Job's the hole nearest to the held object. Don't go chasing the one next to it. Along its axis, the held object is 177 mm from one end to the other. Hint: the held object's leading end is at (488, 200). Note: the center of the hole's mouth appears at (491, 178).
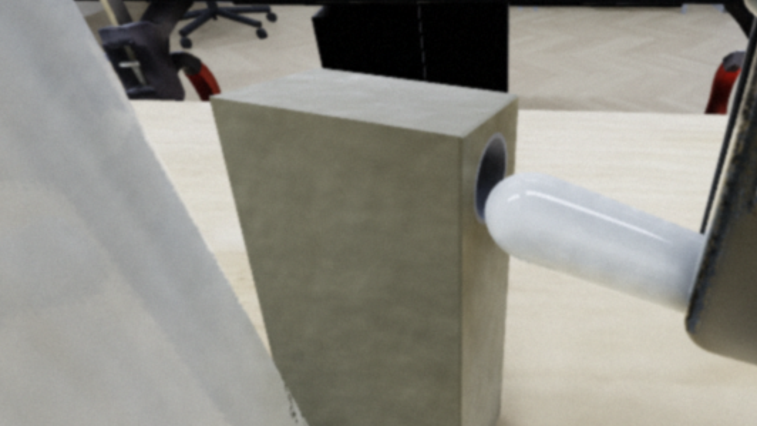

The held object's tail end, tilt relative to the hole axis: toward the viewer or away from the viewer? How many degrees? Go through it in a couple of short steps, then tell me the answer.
If it were straight, the held object would be seen about 73° from end-on
It's seen about 73° from end-on
Its tail end leans 73 - 73 = 0°
So: 0°
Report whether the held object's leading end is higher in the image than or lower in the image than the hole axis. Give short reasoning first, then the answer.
Leading end at (488, 200), hole at (491, 178)
Gap along the axis ≈ 2.8 mm
Pushed straight in, it lands at (470, 196)
Its miss has a component of 21.4 px toward the bottom of the picture
Scale that way ≈ 6.38 px/mm
Offset = 21.4 / 6.38 = 3.4 mm
So: lower
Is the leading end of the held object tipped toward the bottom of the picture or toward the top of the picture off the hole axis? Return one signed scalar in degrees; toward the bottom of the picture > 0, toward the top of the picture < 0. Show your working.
Leading end at (488, 200)
20 mm back along its center line: (619, 246)
If it were straight, that would be at (625, 226)
The difference has a component of 21.6 px toward the bottom of the picture
At about 7.25 px/mm, that's 21.6 / 7.25 = 3.0 mm
Its tail end leans asin(3.0 / 20) = 9° that way, so its leading end points toward the top of the picture
So: -9
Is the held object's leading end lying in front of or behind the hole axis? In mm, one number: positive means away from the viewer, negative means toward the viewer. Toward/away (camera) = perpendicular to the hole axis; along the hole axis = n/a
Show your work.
Leading end at (488, 200), hole at (491, 178)
Gap along the axis ≈ 2.8 mm
Pushed straight in, it lands at (470, 196)
Its miss has a component of 17.4 px toward the viewer
Scale that way ≈ 2.02 px/mm
Offset = 17.4 / 2.02 = 8.6 mm
So: -8.6
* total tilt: 9°
